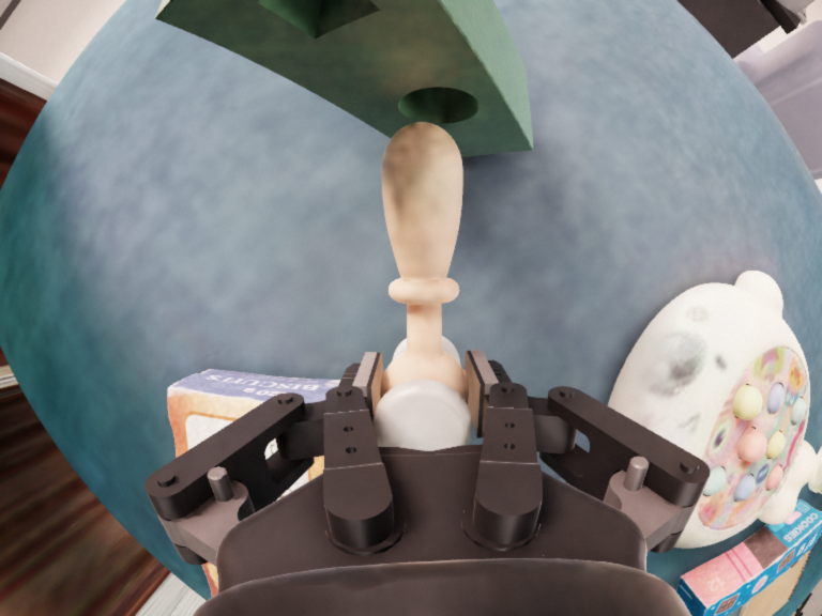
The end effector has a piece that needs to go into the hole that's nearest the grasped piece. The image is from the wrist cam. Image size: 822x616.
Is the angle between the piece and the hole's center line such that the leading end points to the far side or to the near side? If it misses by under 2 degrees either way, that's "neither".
Near side
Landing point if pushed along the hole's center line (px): (421, 103)
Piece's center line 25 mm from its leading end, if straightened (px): (420, 182)
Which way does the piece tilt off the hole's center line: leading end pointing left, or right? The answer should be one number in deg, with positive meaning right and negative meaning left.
-1
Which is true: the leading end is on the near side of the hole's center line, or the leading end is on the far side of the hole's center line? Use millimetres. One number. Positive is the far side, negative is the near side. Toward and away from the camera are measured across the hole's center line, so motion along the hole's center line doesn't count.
-3
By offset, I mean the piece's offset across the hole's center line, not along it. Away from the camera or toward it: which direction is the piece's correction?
Away from the camera.
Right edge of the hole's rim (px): (478, 108)
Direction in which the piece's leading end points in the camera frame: [-0.01, -0.98, -0.19]
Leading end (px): (421, 123)
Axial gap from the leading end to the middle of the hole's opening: 9 mm
